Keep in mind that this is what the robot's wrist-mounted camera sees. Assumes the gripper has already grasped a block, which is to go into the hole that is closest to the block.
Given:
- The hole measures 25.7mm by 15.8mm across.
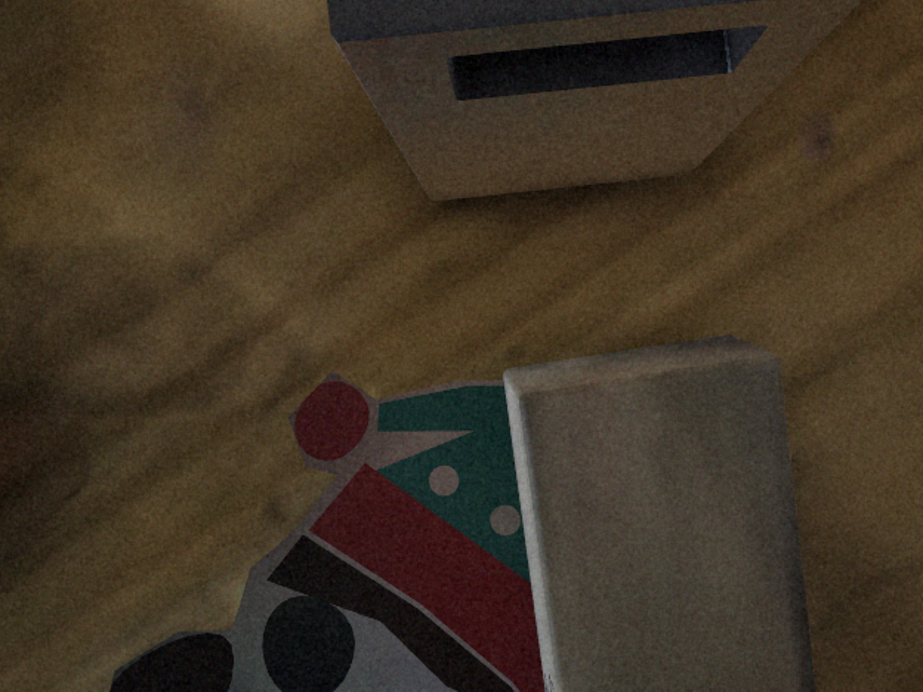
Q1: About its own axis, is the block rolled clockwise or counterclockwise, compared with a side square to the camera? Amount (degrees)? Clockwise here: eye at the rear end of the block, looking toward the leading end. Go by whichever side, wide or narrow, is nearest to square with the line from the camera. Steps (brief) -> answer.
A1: Across its leading end, its midline runs from (509, 381) to (755, 342)
Square to the camera, that would run from (509, 376) to (761, 346)
So it's rolled about 11° clockwise
Answer: 11° clockwise
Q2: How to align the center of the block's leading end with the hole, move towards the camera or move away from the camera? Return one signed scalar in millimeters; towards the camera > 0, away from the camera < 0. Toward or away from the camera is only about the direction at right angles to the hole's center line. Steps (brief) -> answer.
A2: Leading end at (634, 361), hole at (601, 65)
Gap along the axis ≈ 25.7 mm
Pushed straight in, it lands at (604, 101)
Its miss has a component of 35.6 px away from the camera
Scale that way ≈ 2.4 px/mm
Offset = 35.6 / 2.4 = 14.8 mm
Answer: 14.8
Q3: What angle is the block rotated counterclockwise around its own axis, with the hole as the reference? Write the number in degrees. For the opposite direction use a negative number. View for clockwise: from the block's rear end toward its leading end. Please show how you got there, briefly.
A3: Across its leading end, its midline runs from (509, 381) to (755, 342)
Matched to the hole, that would run from (508, 378) to (759, 344)
So it's rolled about 6° clockwise
Answer: -6
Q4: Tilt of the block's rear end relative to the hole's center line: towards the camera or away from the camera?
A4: away
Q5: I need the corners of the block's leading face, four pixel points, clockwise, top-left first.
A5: (501, 368), (733, 332), (781, 354), (518, 395)
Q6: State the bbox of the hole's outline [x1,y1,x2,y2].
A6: [445, 24, 769, 101]
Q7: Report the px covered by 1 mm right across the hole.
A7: 11.7
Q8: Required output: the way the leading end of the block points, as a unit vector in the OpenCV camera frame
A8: [-0.13, -0.99, -0.10]
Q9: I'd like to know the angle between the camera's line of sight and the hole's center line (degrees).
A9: 76
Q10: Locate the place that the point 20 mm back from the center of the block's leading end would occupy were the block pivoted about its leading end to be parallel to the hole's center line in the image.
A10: (658, 569)
